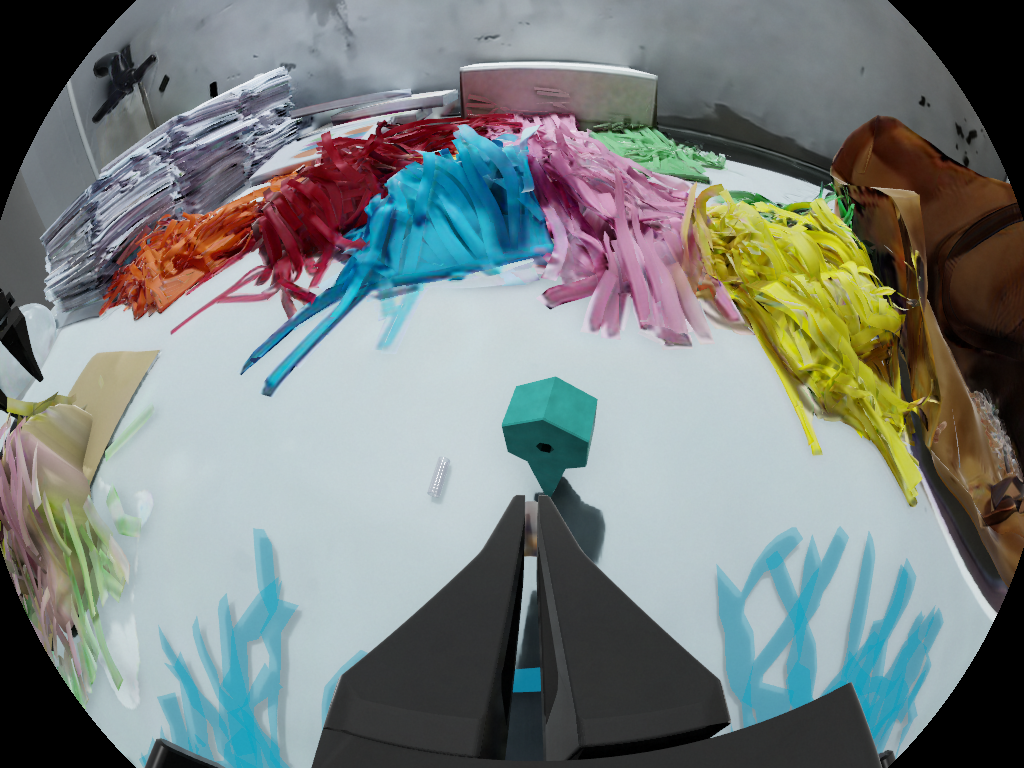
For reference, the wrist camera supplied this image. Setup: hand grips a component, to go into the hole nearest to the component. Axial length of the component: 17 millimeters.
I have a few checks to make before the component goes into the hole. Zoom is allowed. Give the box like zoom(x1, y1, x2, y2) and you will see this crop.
zoom(420, 420, 620, 620)
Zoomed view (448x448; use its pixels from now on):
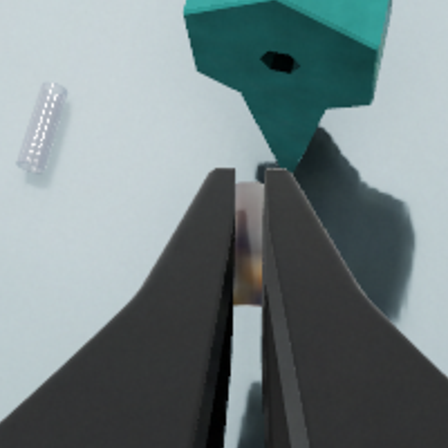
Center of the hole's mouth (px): [280, 62]
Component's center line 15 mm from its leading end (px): [246, 292]
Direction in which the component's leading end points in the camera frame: [0.04, -0.87, 0.50]
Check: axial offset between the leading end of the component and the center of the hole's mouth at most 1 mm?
No
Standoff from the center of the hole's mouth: 16.3 mm
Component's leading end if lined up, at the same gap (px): [249, 166]
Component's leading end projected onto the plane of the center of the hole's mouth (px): [279, 85]
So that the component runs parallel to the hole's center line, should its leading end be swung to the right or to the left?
Right
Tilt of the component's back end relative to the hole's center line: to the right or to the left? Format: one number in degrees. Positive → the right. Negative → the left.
14.7
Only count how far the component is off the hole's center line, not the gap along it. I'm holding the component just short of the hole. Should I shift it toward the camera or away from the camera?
I should shift it toward the camera.
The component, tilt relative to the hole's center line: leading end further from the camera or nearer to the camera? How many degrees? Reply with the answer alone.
Nearer, 8.6°
